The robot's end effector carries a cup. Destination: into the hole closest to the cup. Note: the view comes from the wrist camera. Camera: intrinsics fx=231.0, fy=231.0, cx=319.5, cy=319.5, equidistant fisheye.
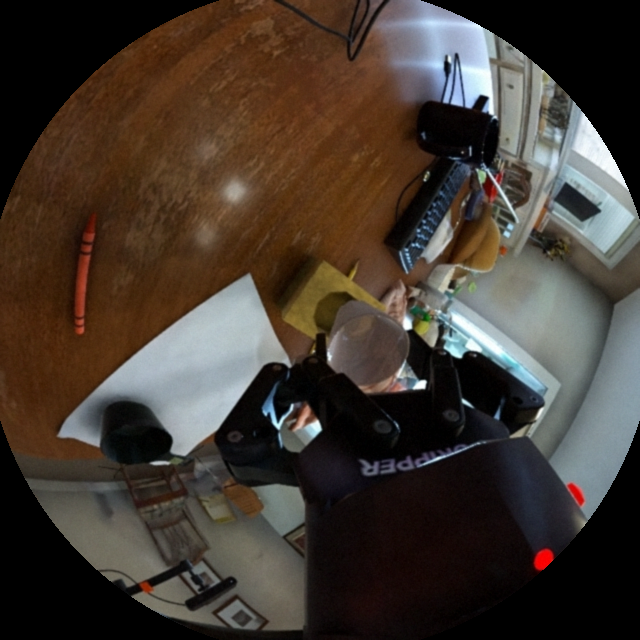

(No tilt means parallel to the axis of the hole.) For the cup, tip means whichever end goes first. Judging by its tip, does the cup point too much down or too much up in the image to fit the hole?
up
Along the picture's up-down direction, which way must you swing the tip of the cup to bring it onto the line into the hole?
Downward
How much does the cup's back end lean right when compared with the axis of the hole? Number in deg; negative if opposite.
-8
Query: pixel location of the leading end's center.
(355, 318)
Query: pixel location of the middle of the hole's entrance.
(338, 315)
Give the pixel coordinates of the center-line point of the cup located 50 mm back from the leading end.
(366, 347)
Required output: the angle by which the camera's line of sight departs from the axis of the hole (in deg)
20 degrees
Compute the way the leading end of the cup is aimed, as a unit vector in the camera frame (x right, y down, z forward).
[-0.03, -0.42, 0.91]
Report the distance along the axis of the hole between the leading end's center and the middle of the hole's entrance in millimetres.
Can't tell exactly from this far: roughly 12 to 35 mm. A closer look would settle it.
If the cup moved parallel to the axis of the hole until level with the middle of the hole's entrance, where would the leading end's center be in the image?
(350, 313)
